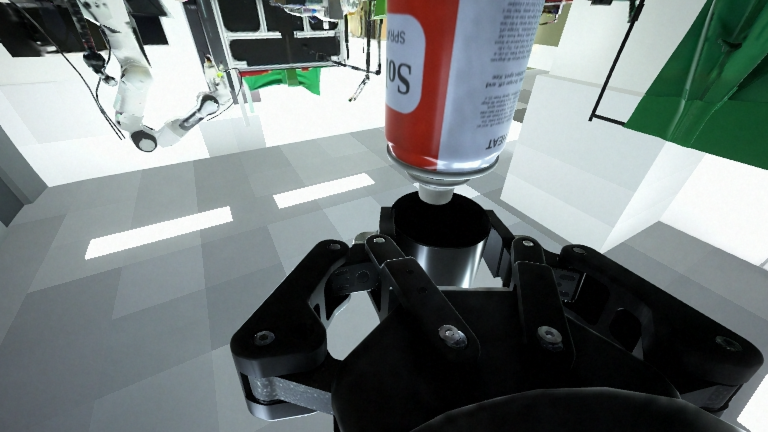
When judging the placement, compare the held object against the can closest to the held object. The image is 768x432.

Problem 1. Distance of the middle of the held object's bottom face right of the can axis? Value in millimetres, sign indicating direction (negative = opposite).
3.7

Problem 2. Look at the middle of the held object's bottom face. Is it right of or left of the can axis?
Right

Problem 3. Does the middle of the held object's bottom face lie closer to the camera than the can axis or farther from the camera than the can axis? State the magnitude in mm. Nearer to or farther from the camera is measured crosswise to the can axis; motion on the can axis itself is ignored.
Closer, 0.3 mm
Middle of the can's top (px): (435, 196)
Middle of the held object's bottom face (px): (439, 215)
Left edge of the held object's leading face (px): (390, 207)
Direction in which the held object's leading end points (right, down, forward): [0.02, -0.81, -0.59]
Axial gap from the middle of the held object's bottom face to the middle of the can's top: 10.8 mm
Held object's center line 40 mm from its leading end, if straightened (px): (431, 268)
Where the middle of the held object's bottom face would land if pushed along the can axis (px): (442, 197)
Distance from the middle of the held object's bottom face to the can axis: 3.8 mm
